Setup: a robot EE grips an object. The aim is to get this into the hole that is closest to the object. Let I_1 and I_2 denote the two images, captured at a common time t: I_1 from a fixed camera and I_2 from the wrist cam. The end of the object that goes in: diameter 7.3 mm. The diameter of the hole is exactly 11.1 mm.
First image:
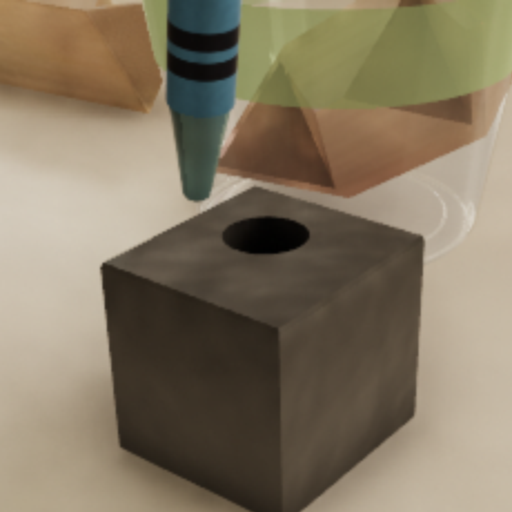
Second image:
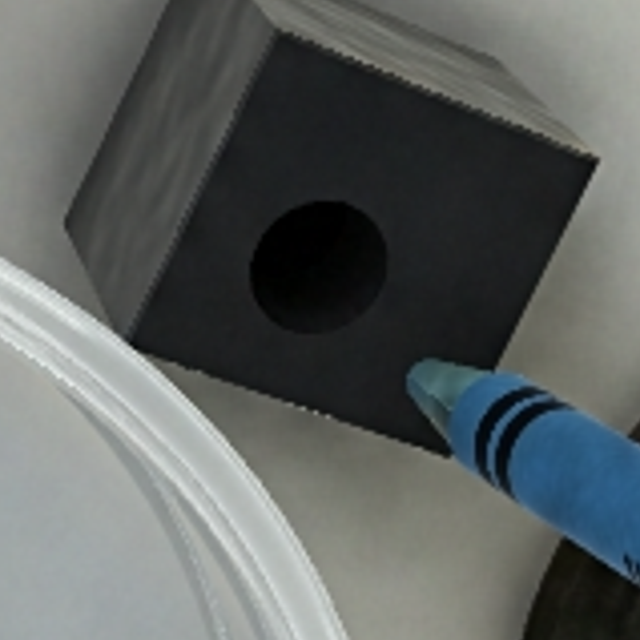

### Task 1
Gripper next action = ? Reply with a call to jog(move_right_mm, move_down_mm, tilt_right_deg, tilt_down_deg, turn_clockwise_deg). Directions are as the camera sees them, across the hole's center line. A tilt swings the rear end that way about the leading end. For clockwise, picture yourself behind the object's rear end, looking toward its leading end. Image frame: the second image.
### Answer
jog(-6.2, -7.1, -8, 7, 0)
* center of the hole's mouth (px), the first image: (265,234)
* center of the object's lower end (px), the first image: (196,196)
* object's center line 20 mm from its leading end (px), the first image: (202,40)
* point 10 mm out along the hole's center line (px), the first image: (264,160)
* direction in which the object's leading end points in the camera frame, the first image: [-0.08, 0.76, 0.65]
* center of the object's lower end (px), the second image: (424,378)
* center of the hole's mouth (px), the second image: (319,268)
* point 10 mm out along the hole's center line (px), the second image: (353,316)
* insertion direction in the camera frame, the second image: [-0.33, -0.27, 0.91]
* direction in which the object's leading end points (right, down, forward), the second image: [-0.45, -0.13, 0.88]
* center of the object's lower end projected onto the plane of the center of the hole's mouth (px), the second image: (397,341)
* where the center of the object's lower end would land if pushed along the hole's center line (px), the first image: (199,252)
